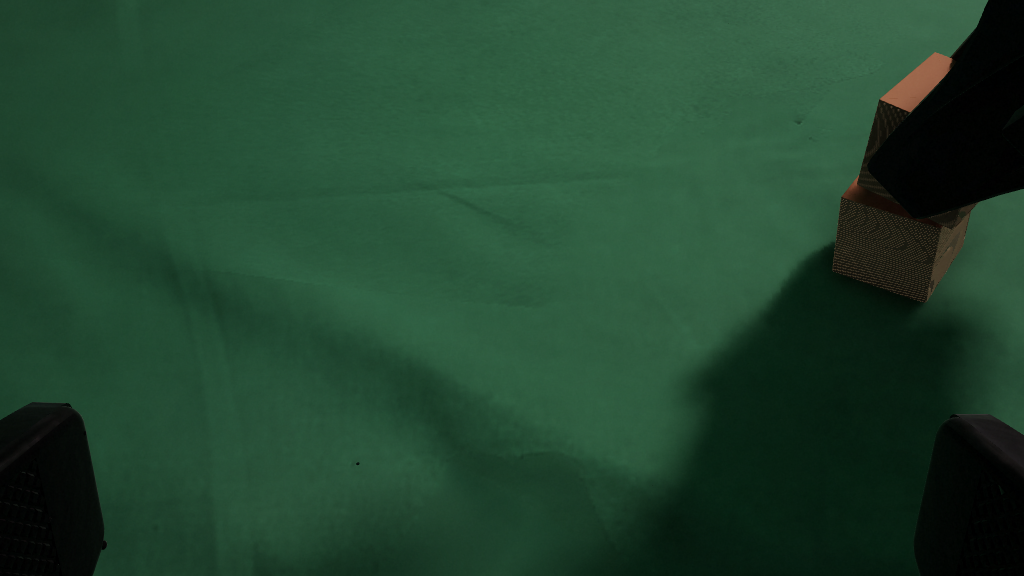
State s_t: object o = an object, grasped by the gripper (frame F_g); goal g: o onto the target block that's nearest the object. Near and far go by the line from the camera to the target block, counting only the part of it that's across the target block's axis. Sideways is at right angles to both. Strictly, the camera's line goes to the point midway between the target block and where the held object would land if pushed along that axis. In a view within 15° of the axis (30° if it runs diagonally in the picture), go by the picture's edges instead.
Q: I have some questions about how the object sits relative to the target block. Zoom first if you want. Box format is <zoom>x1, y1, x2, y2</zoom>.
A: <zoom>734, 10, 1024, 300</zoom>
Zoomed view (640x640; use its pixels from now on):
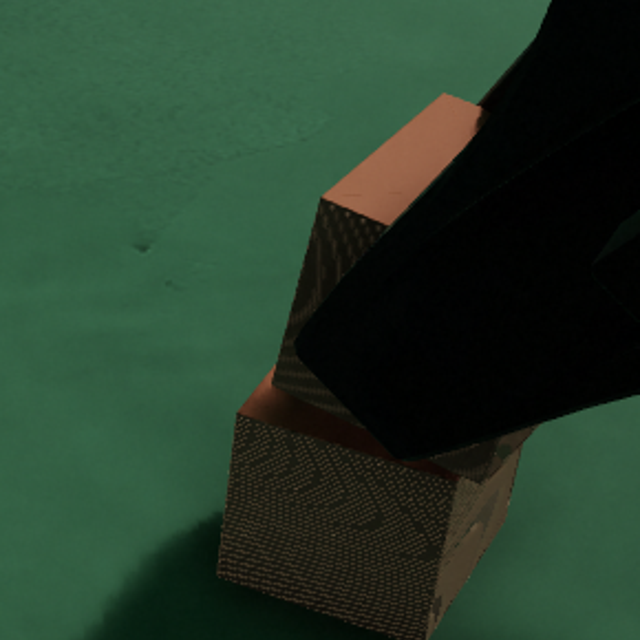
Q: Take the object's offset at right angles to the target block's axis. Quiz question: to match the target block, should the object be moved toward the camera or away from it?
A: Away from it
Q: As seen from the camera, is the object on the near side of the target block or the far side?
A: near
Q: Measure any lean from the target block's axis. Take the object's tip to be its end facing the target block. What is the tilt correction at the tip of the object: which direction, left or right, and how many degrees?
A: Right, 6°
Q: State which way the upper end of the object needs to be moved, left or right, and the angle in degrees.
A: Left, 6 degrees
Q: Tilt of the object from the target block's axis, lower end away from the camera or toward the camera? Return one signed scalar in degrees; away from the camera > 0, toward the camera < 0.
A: 1
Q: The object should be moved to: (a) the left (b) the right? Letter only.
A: a
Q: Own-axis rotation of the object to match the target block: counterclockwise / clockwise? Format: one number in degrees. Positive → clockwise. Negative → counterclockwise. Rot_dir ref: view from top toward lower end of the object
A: -7
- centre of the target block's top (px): (389, 383)
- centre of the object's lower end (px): (432, 377)
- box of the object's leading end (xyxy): [268, 278, 595, 487]
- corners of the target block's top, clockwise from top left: (328, 293), (546, 353), (458, 483), (233, 413)
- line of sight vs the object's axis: 53 degrees
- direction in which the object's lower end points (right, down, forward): [0.04, 0.70, 0.71]
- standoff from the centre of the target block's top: 4.6 mm
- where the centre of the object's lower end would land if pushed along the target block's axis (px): (426, 405)
